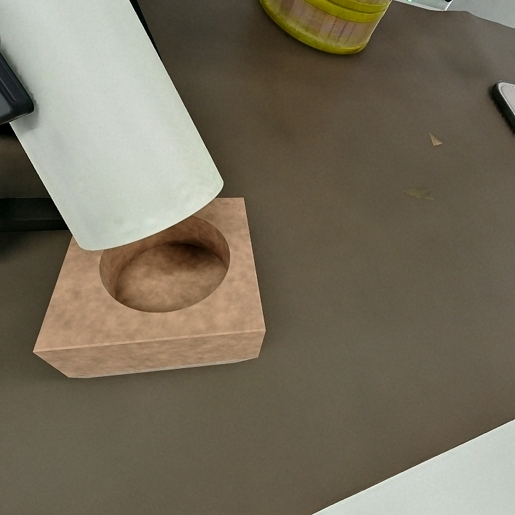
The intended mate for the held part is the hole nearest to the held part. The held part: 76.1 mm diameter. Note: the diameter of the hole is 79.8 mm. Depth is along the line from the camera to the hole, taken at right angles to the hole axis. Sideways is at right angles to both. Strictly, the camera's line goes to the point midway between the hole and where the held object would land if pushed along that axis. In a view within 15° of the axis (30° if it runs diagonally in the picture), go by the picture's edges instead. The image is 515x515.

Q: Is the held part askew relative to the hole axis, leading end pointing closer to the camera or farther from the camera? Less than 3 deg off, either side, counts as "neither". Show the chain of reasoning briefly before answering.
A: If it were straight, the held part would be seen about 49° from end-on
It's seen about 76° from end-on
Its tail end leans 76 - 49 = 27° farther from the camera, so its leading end points closer to the camera
=> Closer
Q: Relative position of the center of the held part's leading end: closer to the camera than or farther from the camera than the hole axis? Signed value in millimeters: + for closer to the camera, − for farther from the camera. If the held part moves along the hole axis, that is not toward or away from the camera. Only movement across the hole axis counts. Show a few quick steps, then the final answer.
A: Leading end at (153, 208), hole at (167, 256)
Gap along the axis ≈ 44.2 mm
Pushed straight in, it lands at (166, 260)
Its miss has a component of 4.4 px closer to the camera
Scale that way ≈ 1.22 px/mm
Offset = 4.4 / 1.22 = 3.6 mm
=> 3.6
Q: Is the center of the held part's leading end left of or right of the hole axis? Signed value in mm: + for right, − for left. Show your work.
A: Leading end at (153, 208), hole at (167, 256)
Gap along the axis ≈ 44.2 mm
Pushed straight in, it lands at (166, 260)
Its miss has a component of 1.9 px left
Scale that way ≈ 1.65 px/mm
Offset = 1.9 / 1.65 = 1.2 mm
=> -1.2
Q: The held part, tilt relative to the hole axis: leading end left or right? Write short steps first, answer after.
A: Leading end at (153, 208)
50 mm back along its center line: (96, 102)
If it were straight, that would be at (129, 107)
The difference has a component of 33.4 px left
At about 2.72 px/mm, that's 33.4 / 2.72 = 12.3 mm
Its tail end leans asin(12.3 / 50) = 14° that way, so its leading end points right
=> Right
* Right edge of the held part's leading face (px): (221, 179)
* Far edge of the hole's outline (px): (157, 214)
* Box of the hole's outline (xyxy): [99, 213, 229, 312]
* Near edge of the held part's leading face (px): (148, 237)
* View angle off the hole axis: 40 deg
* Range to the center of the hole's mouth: 19.2 cm
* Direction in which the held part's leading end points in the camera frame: [0.30, 0.81, 0.51]
